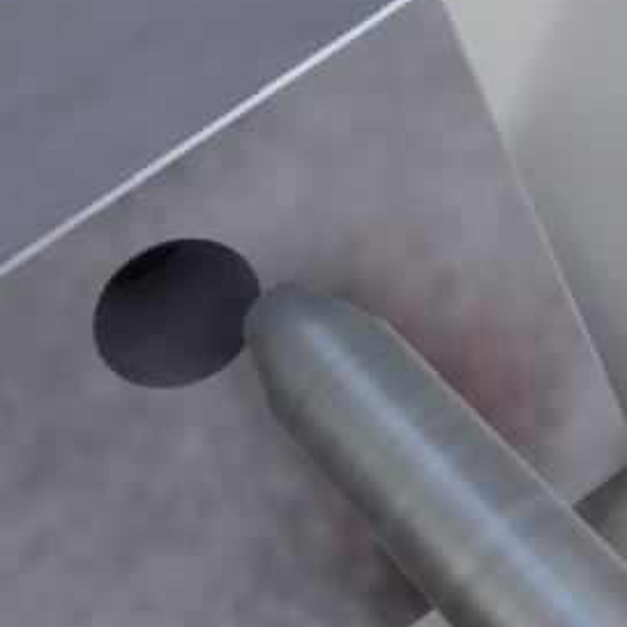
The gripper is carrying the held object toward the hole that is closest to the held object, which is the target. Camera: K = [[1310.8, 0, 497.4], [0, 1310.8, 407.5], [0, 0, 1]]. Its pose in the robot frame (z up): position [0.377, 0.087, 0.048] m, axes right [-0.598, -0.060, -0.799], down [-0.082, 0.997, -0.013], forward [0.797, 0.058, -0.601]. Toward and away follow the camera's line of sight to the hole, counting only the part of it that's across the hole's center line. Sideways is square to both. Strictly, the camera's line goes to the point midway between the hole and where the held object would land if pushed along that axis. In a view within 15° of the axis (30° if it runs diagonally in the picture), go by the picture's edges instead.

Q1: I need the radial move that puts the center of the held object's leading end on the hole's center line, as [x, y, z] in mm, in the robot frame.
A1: [3.0, 5.5, 0.5]
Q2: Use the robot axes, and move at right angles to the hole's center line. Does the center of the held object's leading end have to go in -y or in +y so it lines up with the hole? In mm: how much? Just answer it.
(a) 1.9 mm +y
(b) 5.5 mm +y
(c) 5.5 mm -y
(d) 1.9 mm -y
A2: b
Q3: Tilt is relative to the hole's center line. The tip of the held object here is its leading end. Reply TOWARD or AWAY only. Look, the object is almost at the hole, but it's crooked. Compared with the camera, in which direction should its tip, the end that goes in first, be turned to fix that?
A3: AWAY
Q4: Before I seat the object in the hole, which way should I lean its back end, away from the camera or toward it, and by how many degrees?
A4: Toward the camera, by 11 degrees.
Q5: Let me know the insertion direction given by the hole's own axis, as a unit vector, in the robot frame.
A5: [0.88, -0.48, 0.00]
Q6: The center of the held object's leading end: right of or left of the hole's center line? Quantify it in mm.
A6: Right, 4.7 mm
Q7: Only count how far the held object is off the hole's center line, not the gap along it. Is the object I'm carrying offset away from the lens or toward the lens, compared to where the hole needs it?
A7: It's offset toward the lens.
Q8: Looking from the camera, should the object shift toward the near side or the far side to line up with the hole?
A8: Far side
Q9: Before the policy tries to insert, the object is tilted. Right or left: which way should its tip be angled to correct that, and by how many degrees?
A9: Right, 4 degrees
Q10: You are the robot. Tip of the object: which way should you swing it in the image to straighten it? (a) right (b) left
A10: a
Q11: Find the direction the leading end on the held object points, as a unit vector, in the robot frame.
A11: [0.82, -0.54, 0.19]
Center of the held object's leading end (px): (276, 312)
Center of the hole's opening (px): (179, 315)
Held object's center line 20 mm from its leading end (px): (492, 547)
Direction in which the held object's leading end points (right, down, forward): [-0.61, -0.61, 0.51]
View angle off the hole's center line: 36°
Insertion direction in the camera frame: [-0.50, -0.55, 0.67]
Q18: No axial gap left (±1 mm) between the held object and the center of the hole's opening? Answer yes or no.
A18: No
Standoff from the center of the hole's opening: 10.3 mm
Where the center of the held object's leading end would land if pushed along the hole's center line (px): (211, 228)
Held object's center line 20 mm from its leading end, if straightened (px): (443, 529)
